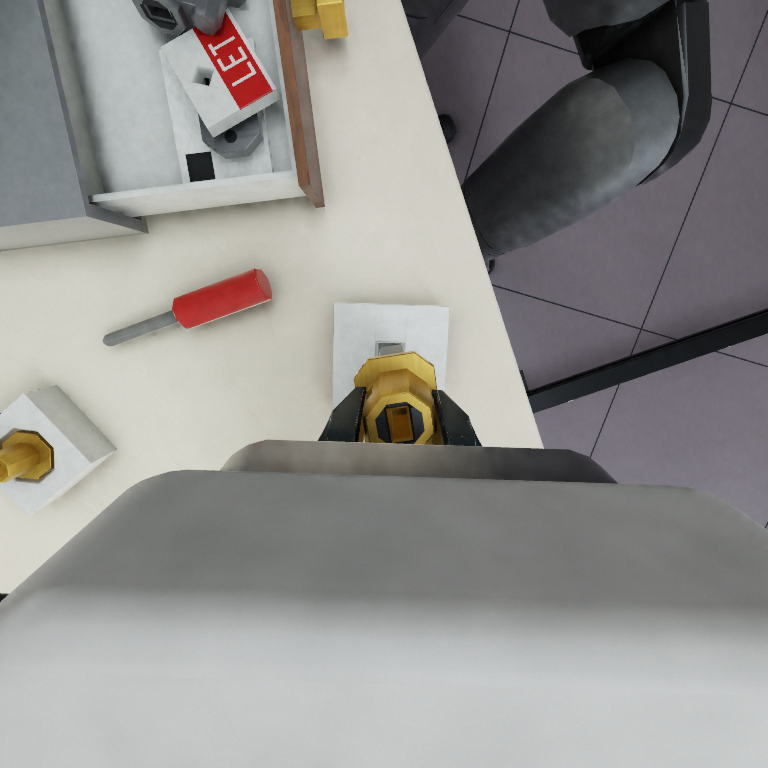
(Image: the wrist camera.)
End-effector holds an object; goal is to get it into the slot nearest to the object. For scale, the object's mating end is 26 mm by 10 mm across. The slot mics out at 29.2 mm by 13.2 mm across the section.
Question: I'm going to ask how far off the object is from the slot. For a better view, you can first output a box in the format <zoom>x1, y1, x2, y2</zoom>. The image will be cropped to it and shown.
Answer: <zoom>310, 310, 460, 460</zoom>
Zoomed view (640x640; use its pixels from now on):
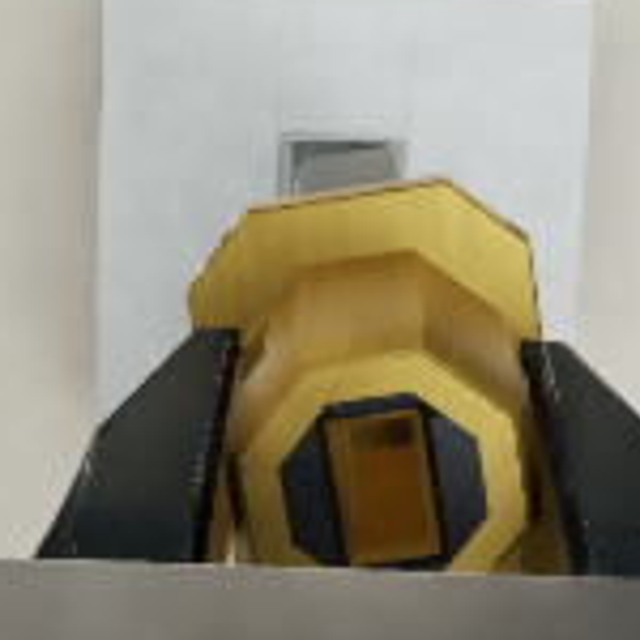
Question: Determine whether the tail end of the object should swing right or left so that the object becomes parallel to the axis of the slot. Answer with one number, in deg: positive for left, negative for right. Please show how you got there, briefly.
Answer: Leading end at (366, 278)
50 mm back along its center line: (381, 456)
If it were straight, that would be at (379, 396)
The difference has a component of 2.3 px right
At about 13.75 px/mm, that's 2.3 / 13.75 = 0.2 mm
Its tail end leans asin(0.2 / 50) = 0° that way
Answer: 0
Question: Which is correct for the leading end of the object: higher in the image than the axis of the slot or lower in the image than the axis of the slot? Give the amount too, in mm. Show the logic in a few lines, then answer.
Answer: Leading end at (366, 278), slot at (338, 266)
Gap along the axis ≈ 31.1 mm
Pushed straight in, it lands at (362, 232)
Its miss has a component of 34.1 px toward the top of the picture
Scale that way ≈ 8.54 px/mm
Offset = 34.1 / 8.54 = 4.0 mm
Answer: 4.0 mm higher
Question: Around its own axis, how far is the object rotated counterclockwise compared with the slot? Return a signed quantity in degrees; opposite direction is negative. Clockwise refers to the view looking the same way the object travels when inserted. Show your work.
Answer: Across its leading end, its midline runs from (317, 285) to (416, 270)
Matched to the slot, that would run from (316, 276) to (417, 279)
So it's rolled about 11° counterclockwise
Answer: +11
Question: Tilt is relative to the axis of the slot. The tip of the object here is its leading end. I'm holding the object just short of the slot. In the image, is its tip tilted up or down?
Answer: Up
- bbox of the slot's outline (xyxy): [275, 135, 404, 394]
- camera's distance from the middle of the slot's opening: 21.5 cm
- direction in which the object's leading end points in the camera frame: [0.01, -0.28, 0.96]
